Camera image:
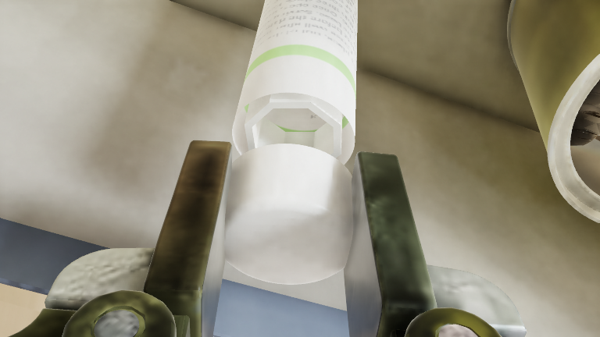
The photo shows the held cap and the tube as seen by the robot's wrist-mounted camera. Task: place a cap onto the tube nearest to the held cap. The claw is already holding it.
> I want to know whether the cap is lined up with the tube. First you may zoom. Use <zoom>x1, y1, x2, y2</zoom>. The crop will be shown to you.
<zoom>180, 50, 430, 300</zoom>
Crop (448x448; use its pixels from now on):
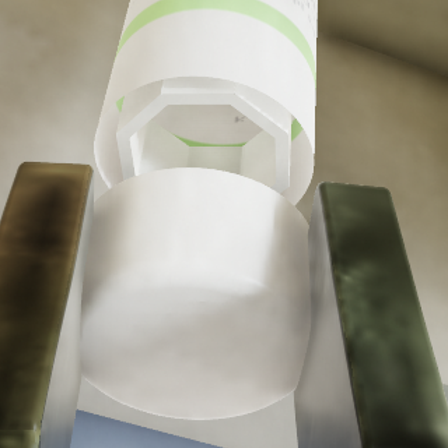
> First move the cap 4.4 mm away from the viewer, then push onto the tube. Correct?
No. That move goes the wrong way. Shift the cap 4.4 mm toward the viewer. Then push it straight on.
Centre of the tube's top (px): x=203, y=160
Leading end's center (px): x=197, y=250
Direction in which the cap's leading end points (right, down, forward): [0.04, -0.70, 0.71]
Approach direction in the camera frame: [0.07, -0.70, 0.71]
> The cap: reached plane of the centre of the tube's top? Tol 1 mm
No
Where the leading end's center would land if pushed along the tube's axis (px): x=204, y=190
